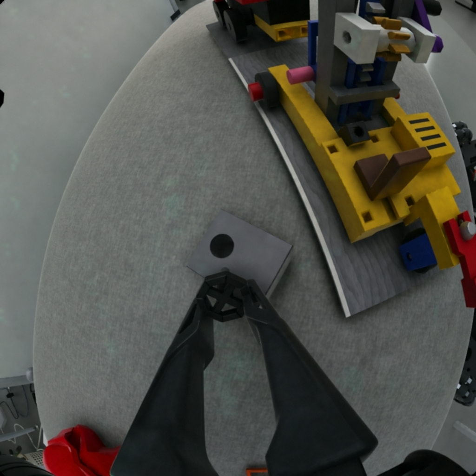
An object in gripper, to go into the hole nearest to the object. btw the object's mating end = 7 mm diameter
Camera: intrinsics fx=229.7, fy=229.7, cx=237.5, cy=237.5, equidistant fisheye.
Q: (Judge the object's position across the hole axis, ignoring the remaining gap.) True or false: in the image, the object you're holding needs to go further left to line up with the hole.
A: True
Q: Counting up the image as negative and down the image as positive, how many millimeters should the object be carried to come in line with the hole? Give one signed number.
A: -12.5 mm
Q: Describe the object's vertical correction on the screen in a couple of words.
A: Move it up
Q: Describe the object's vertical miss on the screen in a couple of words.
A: Too far down
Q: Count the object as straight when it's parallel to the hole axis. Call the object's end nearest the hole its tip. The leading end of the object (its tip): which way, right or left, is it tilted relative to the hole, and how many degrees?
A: Left, 12°
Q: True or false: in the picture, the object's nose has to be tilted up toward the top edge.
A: False
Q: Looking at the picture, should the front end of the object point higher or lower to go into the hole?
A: lower
